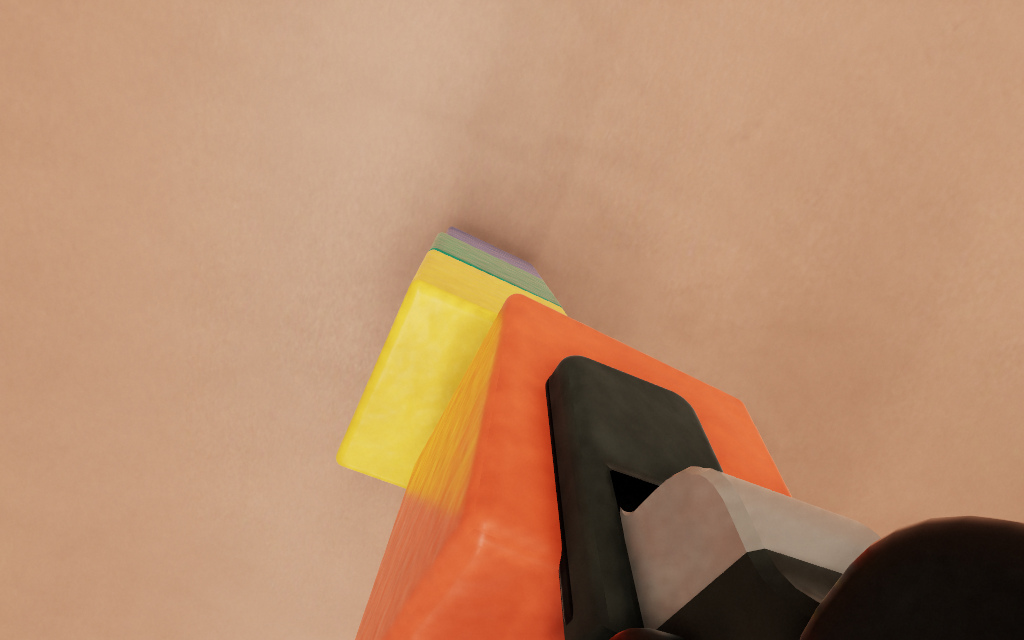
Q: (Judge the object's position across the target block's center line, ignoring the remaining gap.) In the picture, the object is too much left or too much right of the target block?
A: Too much right
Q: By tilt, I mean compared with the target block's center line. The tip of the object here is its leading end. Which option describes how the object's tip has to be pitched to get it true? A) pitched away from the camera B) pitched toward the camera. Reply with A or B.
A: A
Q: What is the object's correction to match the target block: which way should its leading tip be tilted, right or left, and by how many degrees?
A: Left, 11 degrees
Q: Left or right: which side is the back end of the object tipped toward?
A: Left
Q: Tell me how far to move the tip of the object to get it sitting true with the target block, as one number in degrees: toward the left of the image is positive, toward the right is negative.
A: 11°
